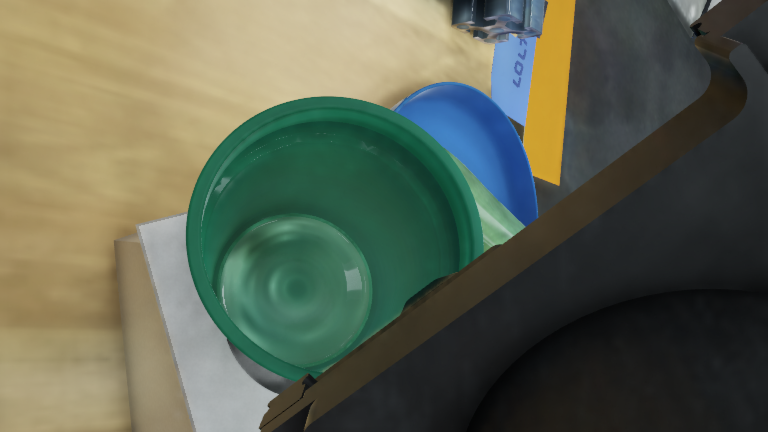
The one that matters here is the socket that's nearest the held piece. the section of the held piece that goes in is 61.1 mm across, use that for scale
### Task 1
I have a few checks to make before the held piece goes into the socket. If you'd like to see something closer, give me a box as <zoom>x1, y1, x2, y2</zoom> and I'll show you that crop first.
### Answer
<zoom>110, 62, 480, 432</zoom>
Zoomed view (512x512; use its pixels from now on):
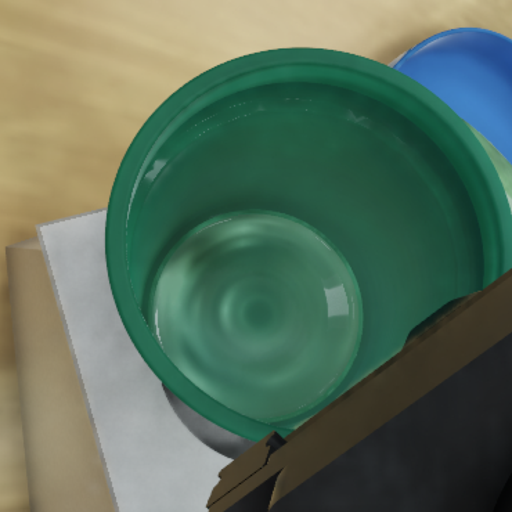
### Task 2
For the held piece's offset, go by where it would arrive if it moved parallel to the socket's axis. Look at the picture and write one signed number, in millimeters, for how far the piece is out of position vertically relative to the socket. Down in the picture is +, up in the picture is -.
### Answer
-7.3 mm
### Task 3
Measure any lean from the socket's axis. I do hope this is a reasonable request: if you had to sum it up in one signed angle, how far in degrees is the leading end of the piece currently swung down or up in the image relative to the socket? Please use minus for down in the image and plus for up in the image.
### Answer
-2°
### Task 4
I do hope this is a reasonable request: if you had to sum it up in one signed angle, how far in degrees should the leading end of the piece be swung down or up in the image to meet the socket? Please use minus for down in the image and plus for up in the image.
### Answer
+2°
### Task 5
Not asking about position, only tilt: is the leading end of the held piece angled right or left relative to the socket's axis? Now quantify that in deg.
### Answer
1° right
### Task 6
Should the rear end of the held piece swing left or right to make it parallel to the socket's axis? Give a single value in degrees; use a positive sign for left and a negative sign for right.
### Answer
-1
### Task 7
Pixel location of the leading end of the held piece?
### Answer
(258, 314)
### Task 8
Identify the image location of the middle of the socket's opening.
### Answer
(278, 344)
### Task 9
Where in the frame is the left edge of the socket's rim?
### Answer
(155, 339)
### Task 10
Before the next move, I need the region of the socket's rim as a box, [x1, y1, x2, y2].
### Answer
[155, 228, 392, 467]
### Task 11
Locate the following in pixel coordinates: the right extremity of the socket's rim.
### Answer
(392, 347)
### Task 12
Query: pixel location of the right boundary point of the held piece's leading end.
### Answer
(363, 318)
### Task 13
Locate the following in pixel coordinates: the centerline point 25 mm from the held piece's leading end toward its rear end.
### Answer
(273, 295)
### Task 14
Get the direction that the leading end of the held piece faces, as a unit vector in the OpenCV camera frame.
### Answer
[-0.26, 0.27, 0.93]
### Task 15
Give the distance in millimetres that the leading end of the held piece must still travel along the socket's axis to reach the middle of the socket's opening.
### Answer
Can't tell exactly when looking along the axis: probably 0 to 12 mm. A look from the side would help.
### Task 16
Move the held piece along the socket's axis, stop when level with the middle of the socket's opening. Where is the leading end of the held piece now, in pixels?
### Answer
(257, 314)
